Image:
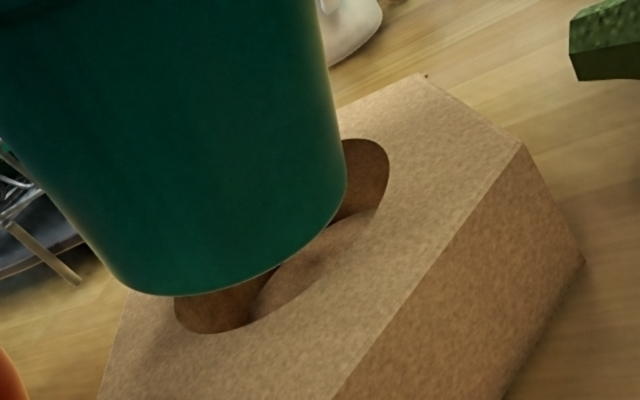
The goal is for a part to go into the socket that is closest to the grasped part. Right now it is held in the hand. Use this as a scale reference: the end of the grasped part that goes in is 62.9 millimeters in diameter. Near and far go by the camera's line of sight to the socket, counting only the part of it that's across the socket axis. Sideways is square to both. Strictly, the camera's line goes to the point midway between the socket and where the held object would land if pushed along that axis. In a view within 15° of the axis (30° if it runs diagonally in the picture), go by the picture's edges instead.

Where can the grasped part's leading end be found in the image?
(231, 214)
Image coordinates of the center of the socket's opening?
(275, 224)
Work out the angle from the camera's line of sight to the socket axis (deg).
65.5°
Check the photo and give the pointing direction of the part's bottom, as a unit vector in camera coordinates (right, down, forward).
[0.27, 0.80, 0.53]
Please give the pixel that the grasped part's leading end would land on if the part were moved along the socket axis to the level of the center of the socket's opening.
(257, 243)
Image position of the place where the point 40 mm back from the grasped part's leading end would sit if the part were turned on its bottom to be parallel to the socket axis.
(108, 80)
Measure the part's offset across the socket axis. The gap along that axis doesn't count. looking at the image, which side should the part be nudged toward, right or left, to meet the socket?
right
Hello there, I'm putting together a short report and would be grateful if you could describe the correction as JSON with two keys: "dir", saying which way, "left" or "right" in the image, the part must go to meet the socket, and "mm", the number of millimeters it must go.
{"dir": "right", "mm": 6.4}
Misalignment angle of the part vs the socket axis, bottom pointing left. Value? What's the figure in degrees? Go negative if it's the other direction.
15.6
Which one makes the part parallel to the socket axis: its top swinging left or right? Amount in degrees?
left, 15.6°
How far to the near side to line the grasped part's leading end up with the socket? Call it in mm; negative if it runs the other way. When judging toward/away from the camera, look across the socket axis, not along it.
-1.2
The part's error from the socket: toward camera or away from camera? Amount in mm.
Toward camera, 1.2 mm.
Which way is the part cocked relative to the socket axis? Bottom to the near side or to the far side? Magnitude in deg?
far side, 10.3°
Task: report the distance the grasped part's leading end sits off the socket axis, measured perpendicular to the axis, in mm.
6.5 mm
